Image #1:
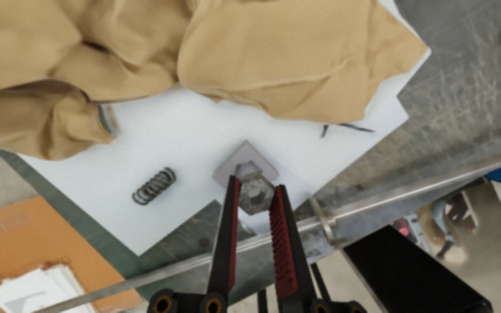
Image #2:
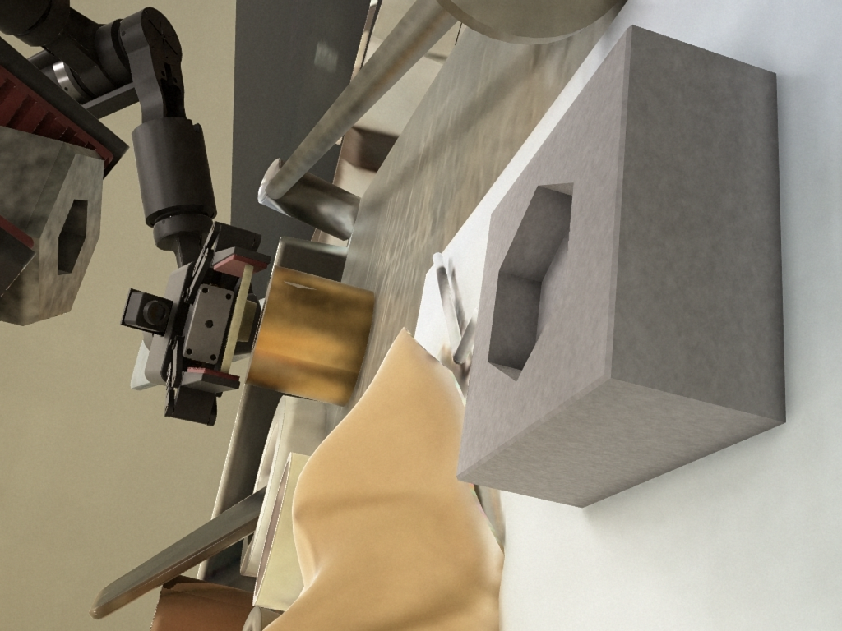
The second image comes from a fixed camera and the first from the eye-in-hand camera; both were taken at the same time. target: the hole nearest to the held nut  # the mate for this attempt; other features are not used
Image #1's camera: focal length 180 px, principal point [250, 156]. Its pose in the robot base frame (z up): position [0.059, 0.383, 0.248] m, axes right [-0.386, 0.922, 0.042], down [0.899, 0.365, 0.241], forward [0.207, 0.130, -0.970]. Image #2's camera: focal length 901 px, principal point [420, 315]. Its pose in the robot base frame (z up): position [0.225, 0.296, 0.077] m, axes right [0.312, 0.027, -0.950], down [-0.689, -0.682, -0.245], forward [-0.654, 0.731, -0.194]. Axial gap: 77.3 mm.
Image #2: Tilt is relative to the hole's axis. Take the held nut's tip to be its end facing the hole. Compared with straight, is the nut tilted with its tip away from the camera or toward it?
It's tilted with its tip toward the camera.
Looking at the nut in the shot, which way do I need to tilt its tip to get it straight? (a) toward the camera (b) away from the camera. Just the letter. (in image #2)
b
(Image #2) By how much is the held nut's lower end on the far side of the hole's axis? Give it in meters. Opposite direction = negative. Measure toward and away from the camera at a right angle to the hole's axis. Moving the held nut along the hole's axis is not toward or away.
0.007
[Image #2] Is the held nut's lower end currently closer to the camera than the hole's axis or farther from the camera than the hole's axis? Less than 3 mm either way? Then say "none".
farther
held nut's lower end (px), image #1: [253, 189]
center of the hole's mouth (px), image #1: [247, 174]
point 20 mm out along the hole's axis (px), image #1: [248, 180]
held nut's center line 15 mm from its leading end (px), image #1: [255, 196]
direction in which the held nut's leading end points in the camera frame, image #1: [-0.14, -0.20, 0.97]
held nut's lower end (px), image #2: [72, 237]
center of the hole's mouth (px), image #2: [527, 278]
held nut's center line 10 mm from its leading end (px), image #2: [13, 222]
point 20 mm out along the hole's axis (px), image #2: [421, 249]
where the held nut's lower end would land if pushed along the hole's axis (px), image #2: [498, 345]
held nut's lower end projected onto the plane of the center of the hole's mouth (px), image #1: [249, 163]
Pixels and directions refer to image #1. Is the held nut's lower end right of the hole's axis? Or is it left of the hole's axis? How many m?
right, 0.004 m
